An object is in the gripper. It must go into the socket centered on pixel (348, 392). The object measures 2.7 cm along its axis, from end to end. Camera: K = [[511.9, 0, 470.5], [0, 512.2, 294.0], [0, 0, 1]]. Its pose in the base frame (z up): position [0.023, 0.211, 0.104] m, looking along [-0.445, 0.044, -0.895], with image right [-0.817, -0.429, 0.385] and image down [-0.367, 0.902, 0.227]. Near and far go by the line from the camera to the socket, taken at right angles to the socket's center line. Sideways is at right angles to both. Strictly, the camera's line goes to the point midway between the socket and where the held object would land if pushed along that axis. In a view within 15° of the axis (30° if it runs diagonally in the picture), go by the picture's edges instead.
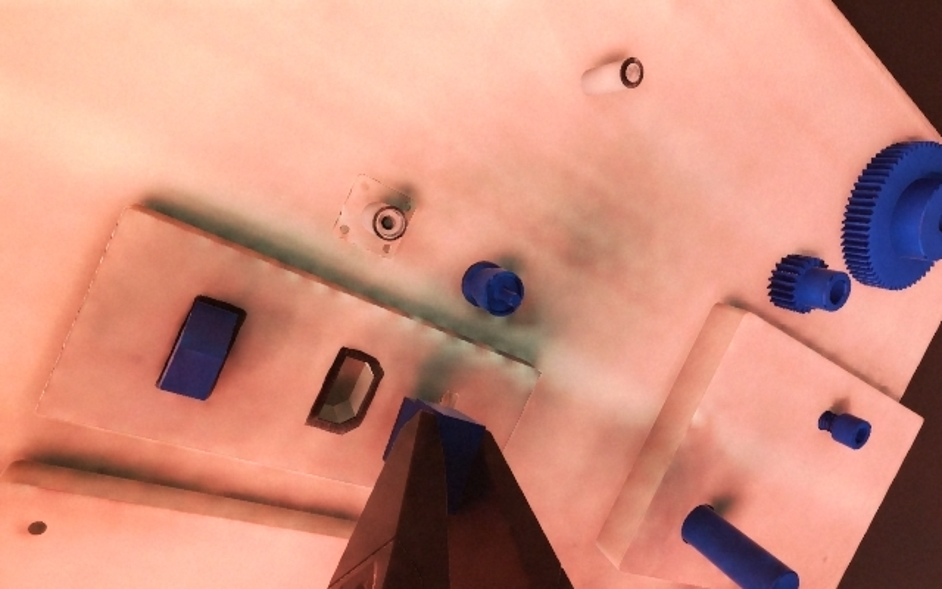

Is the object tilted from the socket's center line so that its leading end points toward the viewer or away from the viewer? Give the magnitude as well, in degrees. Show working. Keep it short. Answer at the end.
Leading end at [407, 431]
20 mm back along its center line: [437, 455]
If it were straight, that would be at [430, 470]
The difference has a component of 8.6 px toward the viewer
At about 3.49 px/mm, that's 8.6 / 3.49 = 2.5 mm
Its tail end leans asin(2.5 / 20) = 7° that way, so its leading end points away from the viewer
Final answer: away, 7°

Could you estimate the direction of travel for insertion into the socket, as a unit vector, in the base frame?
[0.00, 0.00, -1.00]

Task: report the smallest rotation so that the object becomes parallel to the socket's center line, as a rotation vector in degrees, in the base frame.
[-11, 0, 0]

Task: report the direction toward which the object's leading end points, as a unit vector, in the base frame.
[0.00, 0.19, -0.98]

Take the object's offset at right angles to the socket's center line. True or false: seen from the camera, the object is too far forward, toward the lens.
False

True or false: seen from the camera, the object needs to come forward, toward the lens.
True

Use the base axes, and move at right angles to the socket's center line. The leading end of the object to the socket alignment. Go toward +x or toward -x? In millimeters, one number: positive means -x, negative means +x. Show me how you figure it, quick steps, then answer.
Move to the right ≈ -9.0 mm, along [-0.65, -0.76, 0.00]
Move away from the viewer ≈ -16.1 mm, along [-0.76, 0.65, 0.00]
x: -9.0 × -0.65 + -16.1 × -0.76 = 18.1 mm
Final answer: -18.1

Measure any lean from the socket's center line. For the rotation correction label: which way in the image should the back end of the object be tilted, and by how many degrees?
Left, 9°

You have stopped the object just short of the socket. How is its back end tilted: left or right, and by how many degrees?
Right, 9°

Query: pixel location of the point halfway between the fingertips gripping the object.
[438, 428]

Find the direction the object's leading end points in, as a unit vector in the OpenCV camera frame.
[-0.46, -0.05, 0.88]

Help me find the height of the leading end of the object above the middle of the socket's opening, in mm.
5.3 mm

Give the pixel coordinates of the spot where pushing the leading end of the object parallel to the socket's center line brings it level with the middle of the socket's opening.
[402, 422]

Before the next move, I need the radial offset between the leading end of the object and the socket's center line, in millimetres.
18.5 mm
